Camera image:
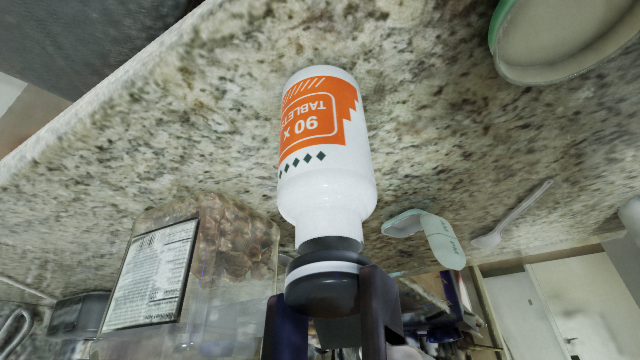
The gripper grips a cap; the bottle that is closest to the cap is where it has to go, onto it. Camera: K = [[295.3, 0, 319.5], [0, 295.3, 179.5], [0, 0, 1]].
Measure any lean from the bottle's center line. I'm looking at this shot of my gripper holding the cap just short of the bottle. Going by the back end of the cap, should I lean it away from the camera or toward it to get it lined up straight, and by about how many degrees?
Away from the camera, 10.3°
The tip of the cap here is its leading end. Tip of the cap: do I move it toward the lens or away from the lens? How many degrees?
Toward the lens, 10.3°
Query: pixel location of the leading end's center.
(330, 271)
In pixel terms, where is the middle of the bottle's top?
(329, 248)
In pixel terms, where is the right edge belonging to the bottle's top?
(364, 246)
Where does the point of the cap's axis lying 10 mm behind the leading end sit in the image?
(331, 293)
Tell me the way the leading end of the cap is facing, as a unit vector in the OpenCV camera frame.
[-0.02, -0.72, 0.69]
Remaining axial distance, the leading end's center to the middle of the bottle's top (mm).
9 mm
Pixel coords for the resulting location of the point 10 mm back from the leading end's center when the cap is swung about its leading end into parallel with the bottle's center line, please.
(331, 294)
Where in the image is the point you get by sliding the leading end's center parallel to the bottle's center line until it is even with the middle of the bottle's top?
(329, 251)
